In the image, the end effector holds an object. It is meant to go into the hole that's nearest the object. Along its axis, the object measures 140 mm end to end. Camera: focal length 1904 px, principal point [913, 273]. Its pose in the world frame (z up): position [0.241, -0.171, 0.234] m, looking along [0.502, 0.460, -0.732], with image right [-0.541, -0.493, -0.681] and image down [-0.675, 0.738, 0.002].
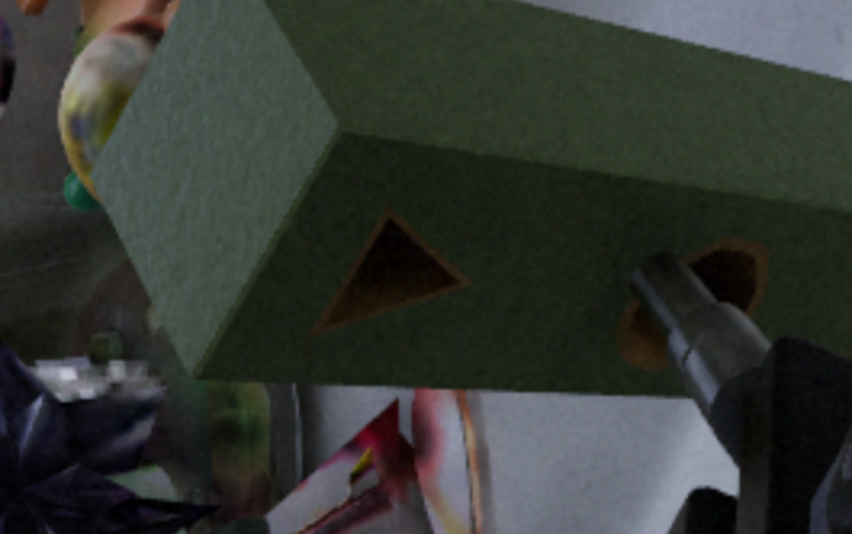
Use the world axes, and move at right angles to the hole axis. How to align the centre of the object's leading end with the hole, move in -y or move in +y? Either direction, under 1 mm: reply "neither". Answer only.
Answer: +y
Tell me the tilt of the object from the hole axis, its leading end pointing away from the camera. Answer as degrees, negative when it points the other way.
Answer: 12
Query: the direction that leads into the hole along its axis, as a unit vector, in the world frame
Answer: [1.00, 0.00, 0.00]
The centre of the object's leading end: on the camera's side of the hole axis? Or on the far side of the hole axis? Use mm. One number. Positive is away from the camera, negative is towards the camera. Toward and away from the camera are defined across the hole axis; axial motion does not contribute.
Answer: -13.0
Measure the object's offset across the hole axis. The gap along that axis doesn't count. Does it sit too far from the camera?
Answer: No.
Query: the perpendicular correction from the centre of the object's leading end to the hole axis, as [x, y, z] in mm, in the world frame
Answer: [0.0, 6.9, -11.1]
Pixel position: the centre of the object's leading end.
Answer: [657, 275]
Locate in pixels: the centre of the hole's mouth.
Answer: [696, 304]
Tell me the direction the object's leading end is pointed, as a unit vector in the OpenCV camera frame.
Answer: [-0.51, -0.54, 0.67]
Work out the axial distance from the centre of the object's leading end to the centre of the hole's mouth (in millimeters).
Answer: 2.9
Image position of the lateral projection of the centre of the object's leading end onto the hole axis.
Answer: [710, 323]
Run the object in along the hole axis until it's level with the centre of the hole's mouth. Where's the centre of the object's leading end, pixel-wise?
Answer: [643, 256]
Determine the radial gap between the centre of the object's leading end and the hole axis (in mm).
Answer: 13.1
